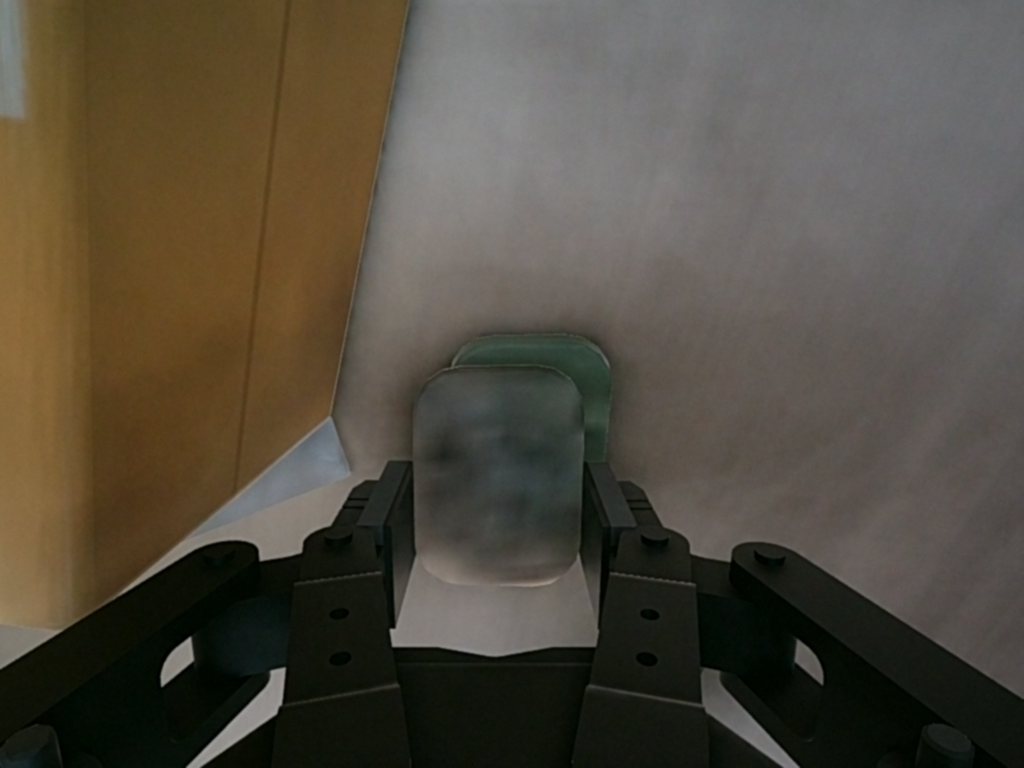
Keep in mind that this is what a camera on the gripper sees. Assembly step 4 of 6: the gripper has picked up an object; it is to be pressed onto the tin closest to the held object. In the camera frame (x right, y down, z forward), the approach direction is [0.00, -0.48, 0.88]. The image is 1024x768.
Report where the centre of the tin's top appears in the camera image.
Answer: (527, 441)
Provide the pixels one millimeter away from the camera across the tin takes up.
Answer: 3.4
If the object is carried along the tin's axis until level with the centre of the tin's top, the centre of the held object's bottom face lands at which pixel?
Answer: (498, 449)
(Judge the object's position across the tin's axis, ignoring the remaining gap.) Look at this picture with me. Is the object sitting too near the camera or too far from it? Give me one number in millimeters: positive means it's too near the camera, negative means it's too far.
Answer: -2.6 mm
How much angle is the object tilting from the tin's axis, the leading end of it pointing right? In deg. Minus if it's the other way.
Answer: -1
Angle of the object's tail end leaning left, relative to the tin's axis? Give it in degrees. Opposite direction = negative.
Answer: -1
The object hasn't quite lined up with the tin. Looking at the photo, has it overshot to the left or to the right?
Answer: It has overshot to the left.
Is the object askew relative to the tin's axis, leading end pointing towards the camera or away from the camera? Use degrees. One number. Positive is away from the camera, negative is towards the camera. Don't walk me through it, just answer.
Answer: 17
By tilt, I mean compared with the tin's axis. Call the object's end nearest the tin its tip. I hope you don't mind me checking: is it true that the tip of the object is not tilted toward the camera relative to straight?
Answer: Yes
